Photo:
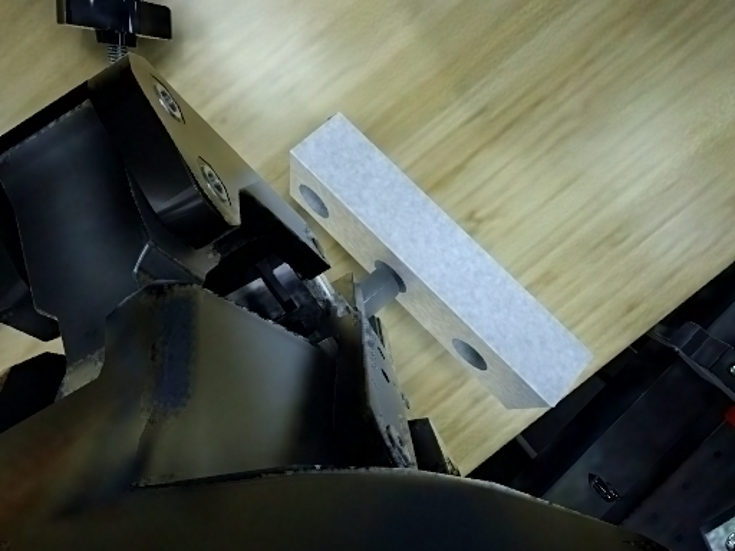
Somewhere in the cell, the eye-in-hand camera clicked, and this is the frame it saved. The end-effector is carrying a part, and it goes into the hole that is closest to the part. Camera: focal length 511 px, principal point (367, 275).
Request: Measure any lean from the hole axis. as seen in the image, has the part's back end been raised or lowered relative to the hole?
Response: it's been raised.
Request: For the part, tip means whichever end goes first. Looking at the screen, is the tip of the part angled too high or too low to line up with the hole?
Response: Too low
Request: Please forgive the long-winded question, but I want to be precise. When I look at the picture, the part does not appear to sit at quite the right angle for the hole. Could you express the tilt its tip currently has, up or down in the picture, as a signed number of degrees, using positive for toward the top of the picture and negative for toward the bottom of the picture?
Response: -5°
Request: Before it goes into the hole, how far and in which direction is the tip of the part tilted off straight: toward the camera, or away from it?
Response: 10° away from the camera
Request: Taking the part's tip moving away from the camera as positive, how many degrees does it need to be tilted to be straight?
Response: -10°
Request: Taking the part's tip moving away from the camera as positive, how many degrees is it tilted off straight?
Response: 10°
